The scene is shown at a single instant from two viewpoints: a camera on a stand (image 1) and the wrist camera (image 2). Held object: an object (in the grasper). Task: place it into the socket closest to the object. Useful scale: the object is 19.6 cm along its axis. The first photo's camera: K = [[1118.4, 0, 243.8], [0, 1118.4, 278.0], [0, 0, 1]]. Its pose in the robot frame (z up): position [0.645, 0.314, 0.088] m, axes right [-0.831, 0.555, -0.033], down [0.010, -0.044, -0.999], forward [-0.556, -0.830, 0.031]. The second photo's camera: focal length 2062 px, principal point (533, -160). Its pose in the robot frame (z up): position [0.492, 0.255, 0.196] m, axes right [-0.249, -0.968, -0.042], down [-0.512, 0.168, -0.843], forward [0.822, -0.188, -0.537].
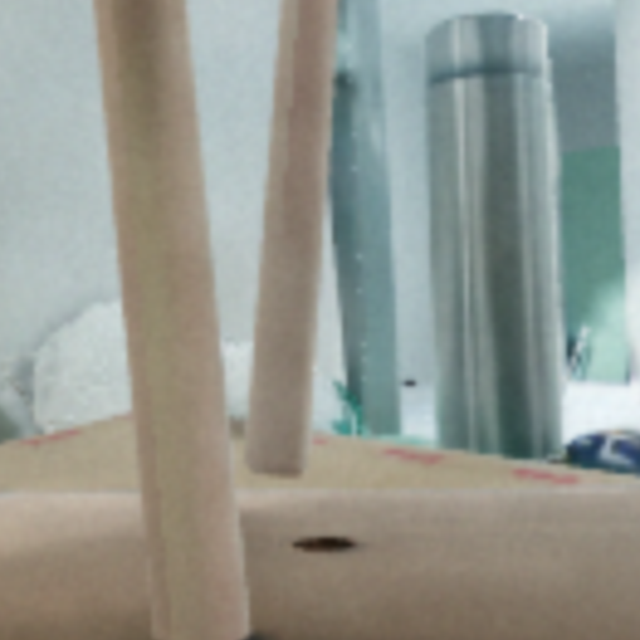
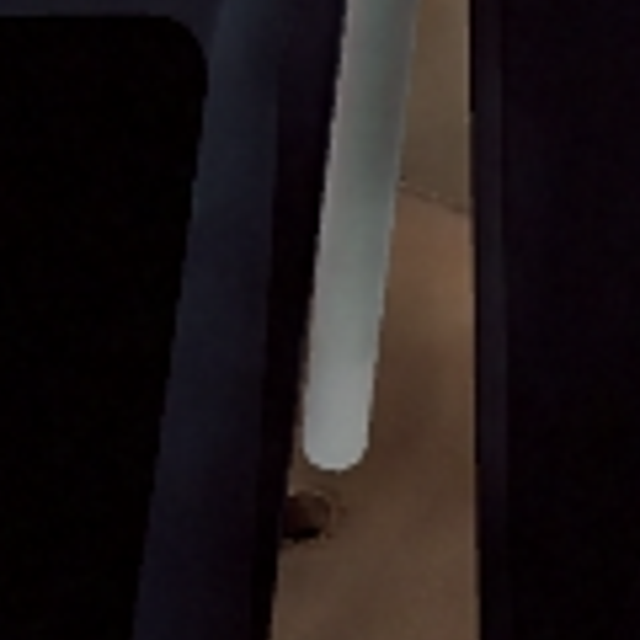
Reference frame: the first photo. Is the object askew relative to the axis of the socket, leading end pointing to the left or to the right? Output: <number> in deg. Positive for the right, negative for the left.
-6

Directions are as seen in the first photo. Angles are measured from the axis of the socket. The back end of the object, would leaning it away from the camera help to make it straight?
No

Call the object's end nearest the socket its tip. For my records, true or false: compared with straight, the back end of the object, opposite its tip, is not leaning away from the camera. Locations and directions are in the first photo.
False

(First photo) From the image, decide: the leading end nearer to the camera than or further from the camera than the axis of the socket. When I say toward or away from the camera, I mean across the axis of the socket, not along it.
Further

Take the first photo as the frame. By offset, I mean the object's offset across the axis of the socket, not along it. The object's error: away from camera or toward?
Away from the camera.
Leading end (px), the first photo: (275, 475)
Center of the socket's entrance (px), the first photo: (323, 544)
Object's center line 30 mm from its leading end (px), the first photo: (303, 87)
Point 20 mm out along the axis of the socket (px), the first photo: (313, 260)
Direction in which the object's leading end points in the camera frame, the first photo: [-0.08, 0.97, -0.24]
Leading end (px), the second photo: (333, 446)
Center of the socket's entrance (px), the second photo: (300, 516)
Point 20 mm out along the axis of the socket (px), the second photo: (271, 323)
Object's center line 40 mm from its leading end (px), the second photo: (369, 96)
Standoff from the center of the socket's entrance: 4.7 mm
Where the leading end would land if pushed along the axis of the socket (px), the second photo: (339, 489)
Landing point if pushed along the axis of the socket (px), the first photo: (277, 541)

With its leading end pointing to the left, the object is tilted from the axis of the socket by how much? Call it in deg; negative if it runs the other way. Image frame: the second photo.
7

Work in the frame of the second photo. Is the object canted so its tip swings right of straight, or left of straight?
Left
